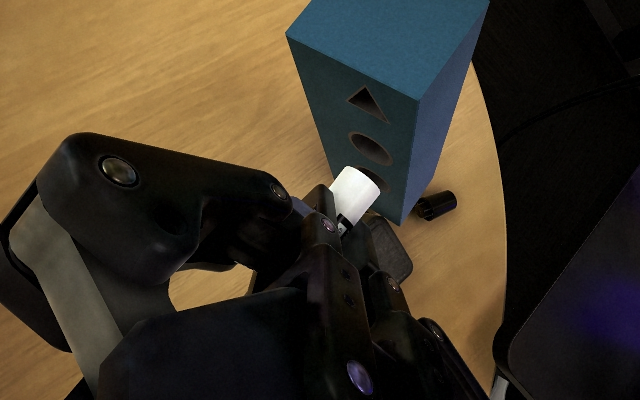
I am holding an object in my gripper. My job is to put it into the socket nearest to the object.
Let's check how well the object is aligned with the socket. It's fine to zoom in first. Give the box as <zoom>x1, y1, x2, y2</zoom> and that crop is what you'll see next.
<zoom>310, 100, 440, 230</zoom>
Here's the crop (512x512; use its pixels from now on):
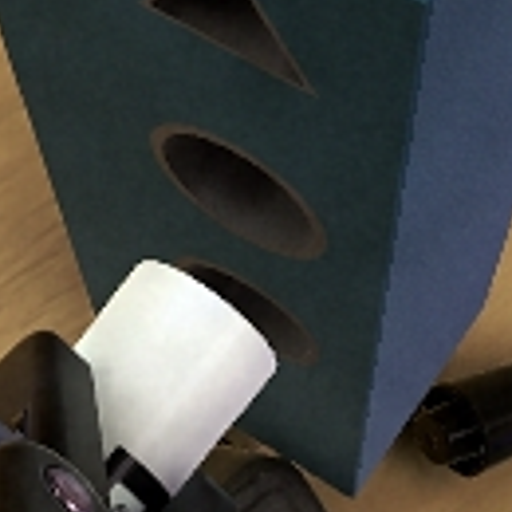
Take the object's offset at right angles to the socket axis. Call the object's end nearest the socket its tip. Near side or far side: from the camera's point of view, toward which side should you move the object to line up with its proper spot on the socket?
Far side
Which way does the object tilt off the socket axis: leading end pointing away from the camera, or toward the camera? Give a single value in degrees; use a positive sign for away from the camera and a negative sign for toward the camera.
-2
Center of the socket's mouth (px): (237, 193)
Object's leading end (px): (209, 314)
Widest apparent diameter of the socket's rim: 179 px
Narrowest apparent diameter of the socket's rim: 64 px
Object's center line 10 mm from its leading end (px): (150, 387)
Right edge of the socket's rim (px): (310, 245)
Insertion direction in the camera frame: [0.58, -0.80, 0.17]
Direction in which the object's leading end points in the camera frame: [0.62, -0.77, 0.13]
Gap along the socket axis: 1.4 cm
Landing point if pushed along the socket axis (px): (283, 209)
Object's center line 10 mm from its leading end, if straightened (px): (155, 389)
